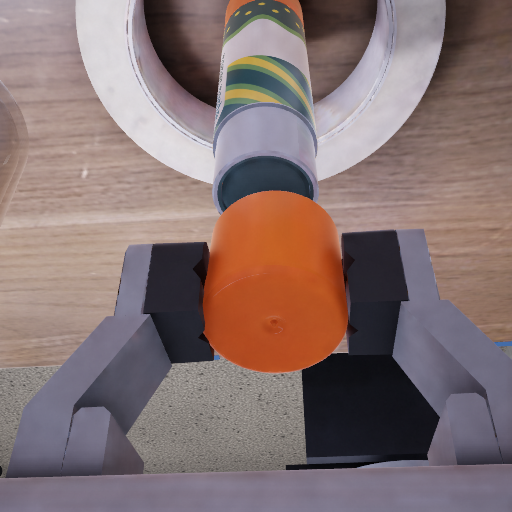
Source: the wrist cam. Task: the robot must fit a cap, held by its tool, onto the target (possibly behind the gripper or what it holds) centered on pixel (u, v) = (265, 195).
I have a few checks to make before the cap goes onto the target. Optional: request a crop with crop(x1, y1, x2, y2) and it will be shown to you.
crop(100, 120, 410, 430)
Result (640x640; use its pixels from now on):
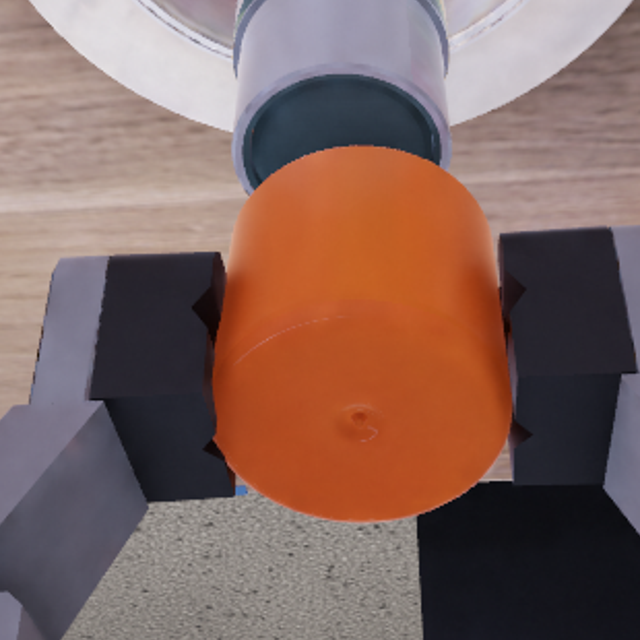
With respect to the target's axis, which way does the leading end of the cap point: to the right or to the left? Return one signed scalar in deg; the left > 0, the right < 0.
-1
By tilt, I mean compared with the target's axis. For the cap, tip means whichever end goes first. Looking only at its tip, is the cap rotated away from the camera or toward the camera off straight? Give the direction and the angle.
Away from the camera, 7°
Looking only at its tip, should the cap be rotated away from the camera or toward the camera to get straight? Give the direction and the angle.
Toward the camera, 7°
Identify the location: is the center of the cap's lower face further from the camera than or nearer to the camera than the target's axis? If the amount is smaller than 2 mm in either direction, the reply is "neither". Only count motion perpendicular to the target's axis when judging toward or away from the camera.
neither
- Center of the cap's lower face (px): (361, 258)
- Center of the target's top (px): (341, 156)
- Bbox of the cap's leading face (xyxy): [230, 144, 492, 358]
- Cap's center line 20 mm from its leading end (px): (359, 390)
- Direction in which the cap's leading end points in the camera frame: [0.03, -0.60, 0.80]
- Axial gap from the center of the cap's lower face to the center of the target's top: 1.7 cm
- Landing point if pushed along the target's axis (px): (359, 156)
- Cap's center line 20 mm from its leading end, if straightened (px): (364, 410)
